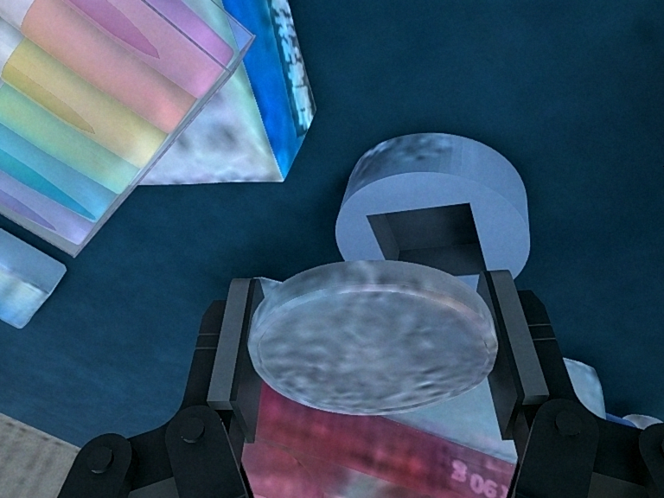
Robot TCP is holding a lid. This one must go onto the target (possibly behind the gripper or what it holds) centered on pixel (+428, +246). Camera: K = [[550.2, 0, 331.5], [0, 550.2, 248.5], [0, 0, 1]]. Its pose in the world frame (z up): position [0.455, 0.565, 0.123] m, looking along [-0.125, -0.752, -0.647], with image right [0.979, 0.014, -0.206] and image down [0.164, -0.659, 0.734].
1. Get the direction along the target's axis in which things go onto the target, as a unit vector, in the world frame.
[0.00, 0.00, -1.00]
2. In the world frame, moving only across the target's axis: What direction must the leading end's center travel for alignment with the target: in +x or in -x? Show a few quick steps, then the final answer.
Move right ≈ 11.5 mm, along [1.00, 0.02, 0.00]
Move away from the camera ≈ 7.4 mm, along [0.02, -1.00, 0.00]
x: 11.5 × 1.0 + 7.4 × 0.02 = 11.6 mm
Final answer: +x
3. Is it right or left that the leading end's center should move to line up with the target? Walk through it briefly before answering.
Leading end at (372, 336), target at (428, 246)
Gap along the axis ≈ 40.7 mm
Pushed straight on, it lands at (393, 223)
Its miss has a component of 38.0 px left
Scale that way ≈ 3.3 px/mm
Offset = 38.0 / 3.3 = 11.5 mm
Final answer: right
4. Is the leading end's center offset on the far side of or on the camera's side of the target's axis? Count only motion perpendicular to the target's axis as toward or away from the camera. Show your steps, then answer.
Leading end at (372, 336), target at (428, 246)
Gap along the axis ≈ 40.7 mm
Pushed straight on, it lands at (393, 223)
Its miss has a component of 16.8 px towards the camera
Scale that way ≈ 2.25 px/mm
Offset = 16.8 / 2.25 = 7.5 mm
Final answer: camera's side
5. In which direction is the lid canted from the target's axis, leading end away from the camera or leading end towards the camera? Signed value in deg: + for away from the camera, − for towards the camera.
1
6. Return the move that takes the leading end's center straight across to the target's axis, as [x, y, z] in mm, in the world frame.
[11.6, -7.3, 0.0]
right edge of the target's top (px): (527, 261)
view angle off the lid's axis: 57°
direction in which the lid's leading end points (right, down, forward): [0.02, -0.74, 0.67]
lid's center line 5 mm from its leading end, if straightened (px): (369, 353)
